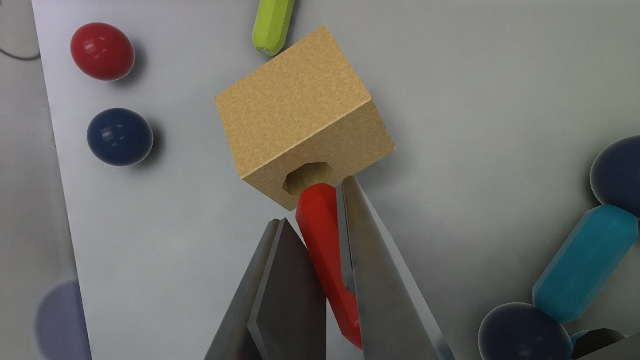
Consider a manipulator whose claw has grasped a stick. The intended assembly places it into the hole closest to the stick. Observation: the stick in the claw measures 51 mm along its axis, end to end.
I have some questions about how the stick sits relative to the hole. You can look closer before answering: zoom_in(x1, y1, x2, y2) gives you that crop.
zoom_in(220, 100, 370, 250)
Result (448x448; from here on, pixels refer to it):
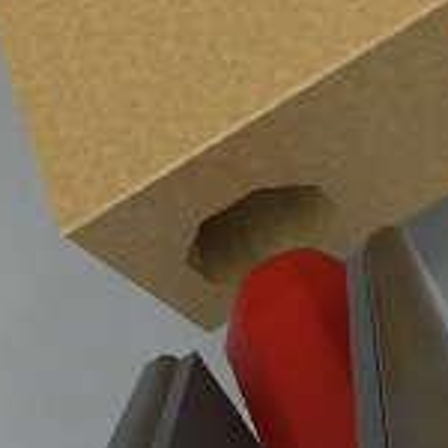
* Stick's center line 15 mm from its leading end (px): [333, 391]
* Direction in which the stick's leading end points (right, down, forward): [-0.37, -0.80, 0.46]

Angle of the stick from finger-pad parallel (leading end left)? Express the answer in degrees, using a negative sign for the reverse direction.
-0.1
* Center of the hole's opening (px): [262, 236]
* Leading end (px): [281, 275]

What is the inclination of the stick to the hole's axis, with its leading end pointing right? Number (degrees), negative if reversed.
-0.4

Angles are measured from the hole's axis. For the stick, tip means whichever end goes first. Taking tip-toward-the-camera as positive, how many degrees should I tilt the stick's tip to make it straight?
-3.6 degrees

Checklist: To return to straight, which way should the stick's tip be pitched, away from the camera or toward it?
The tip should be pitched 3.6° away from the camera.
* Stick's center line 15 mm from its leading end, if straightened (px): [331, 388]
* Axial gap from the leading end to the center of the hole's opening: 8.1 mm

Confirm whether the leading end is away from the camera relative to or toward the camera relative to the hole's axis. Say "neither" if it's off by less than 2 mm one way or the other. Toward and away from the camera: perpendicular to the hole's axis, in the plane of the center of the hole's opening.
Toward

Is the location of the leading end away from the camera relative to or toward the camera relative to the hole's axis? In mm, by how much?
3.9 mm toward
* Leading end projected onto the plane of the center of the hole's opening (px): [257, 219]
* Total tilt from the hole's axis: 3.6 degrees
